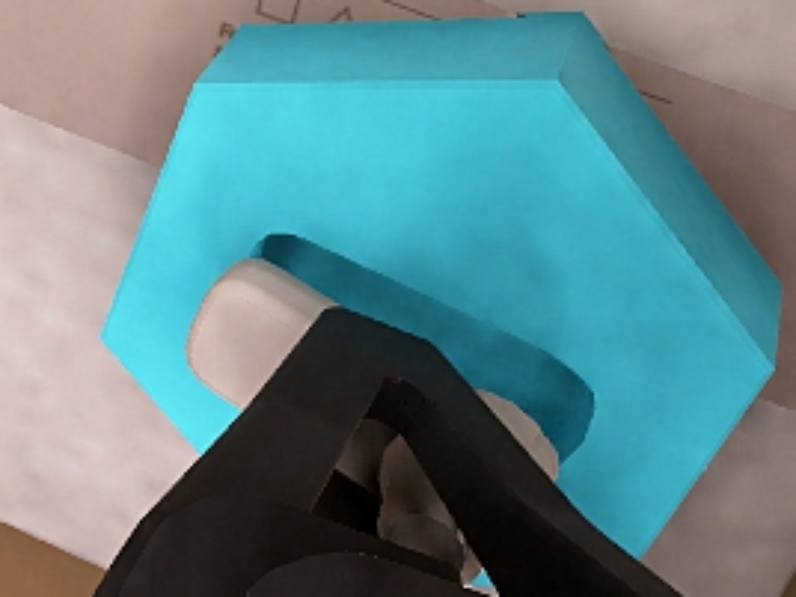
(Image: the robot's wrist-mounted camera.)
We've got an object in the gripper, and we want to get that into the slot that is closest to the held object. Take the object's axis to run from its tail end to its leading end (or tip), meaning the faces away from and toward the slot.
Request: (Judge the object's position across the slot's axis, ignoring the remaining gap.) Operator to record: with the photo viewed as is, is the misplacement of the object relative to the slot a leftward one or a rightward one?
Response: Leftward
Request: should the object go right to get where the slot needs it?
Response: yes
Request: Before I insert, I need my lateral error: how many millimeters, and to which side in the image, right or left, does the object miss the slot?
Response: 1.6 mm, left
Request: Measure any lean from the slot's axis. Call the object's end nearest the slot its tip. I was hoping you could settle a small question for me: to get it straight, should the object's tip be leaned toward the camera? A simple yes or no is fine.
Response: Yes
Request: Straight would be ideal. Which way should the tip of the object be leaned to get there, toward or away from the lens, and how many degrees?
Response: Toward the lens, 3.0°
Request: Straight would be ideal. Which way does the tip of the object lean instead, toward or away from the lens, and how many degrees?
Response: Away from the lens, 3.0°
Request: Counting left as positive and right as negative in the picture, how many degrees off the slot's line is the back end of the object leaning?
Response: 7.8°
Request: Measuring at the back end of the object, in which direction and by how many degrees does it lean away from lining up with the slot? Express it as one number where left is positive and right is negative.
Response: +7.8°
